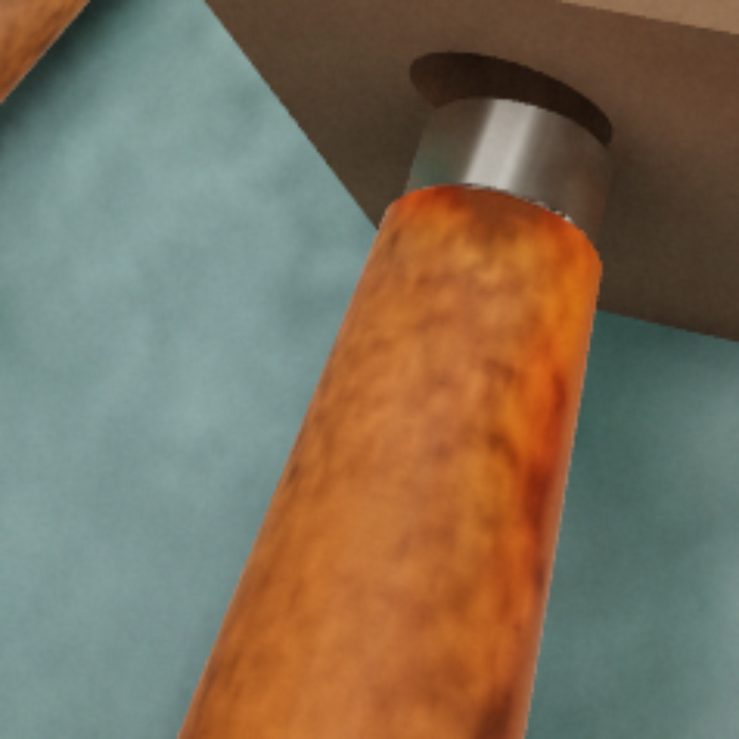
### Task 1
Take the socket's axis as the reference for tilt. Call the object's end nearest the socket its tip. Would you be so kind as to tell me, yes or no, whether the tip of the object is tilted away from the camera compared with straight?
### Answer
Yes
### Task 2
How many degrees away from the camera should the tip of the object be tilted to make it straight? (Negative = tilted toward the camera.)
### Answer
-8.5°
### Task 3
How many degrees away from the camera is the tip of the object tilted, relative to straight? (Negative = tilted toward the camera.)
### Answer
8.5°
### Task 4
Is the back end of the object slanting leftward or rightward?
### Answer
It slants rightward.
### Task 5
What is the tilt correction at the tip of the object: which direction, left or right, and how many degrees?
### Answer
Right, 2.9°
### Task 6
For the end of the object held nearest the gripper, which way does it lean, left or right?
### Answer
right
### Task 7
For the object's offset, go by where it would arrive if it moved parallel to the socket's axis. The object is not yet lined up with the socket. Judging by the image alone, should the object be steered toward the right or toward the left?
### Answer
Toward the left
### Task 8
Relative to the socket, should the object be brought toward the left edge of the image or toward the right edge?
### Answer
It should be brought toward the left edge.
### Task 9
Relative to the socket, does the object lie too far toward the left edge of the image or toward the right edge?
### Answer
It lies too far toward the right edge.
